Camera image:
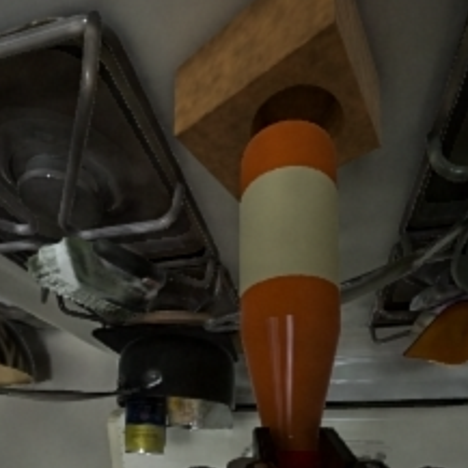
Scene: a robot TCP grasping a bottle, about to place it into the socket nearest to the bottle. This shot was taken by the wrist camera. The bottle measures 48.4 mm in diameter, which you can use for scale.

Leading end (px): (287, 160)
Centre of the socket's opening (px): (296, 133)
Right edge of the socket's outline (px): (344, 126)
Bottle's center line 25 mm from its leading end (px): (288, 206)
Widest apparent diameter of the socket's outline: 98 px
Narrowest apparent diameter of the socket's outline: 82 px
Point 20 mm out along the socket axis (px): (296, 167)
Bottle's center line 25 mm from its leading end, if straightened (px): (287, 206)
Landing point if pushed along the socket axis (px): (287, 117)
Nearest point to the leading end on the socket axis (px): (296, 174)
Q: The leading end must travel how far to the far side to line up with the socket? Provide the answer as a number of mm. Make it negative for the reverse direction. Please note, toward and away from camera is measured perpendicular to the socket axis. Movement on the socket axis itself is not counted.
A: 9.3
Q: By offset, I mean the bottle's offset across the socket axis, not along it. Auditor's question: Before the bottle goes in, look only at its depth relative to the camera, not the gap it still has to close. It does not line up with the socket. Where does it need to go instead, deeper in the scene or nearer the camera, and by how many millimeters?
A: Deeper in the scene, 9.3 mm
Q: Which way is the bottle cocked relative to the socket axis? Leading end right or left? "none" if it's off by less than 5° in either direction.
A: none
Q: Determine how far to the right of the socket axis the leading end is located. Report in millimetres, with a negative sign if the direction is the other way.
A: -4.6
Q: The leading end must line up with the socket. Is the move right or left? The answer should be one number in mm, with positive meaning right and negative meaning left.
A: 4.6
